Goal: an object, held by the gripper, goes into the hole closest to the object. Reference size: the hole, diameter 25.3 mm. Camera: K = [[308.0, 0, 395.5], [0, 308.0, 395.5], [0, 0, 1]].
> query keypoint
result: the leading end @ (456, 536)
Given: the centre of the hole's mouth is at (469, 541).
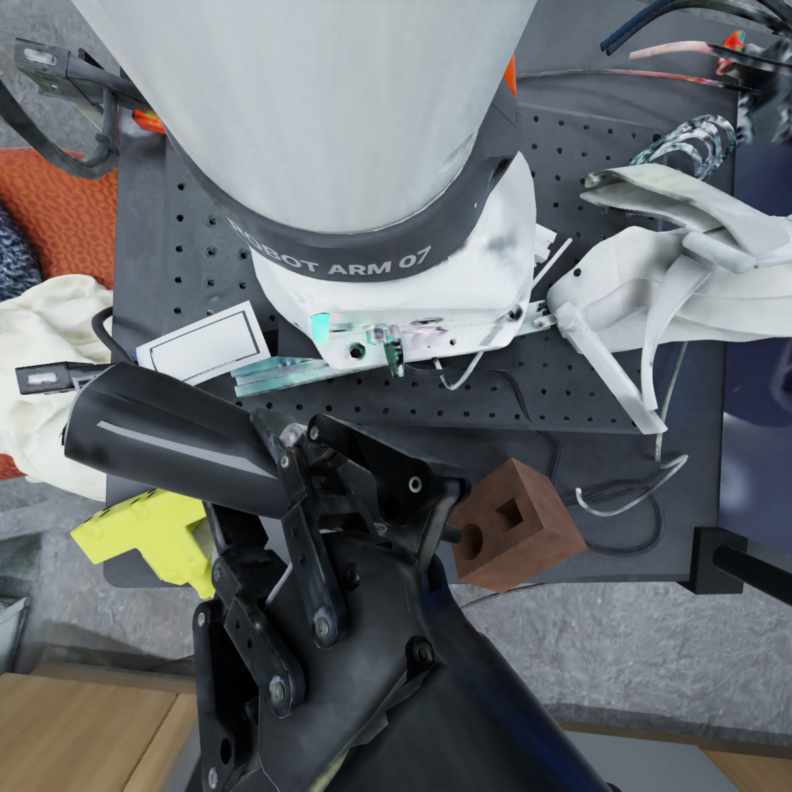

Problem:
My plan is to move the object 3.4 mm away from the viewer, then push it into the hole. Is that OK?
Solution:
Yes. It's already straight, so go ahead.
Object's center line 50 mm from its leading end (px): (398, 516)
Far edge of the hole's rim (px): (458, 537)
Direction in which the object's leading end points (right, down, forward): [0.81, 0.43, 0.39]
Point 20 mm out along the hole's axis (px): (449, 533)
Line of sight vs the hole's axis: 47°
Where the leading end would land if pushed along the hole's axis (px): (472, 542)
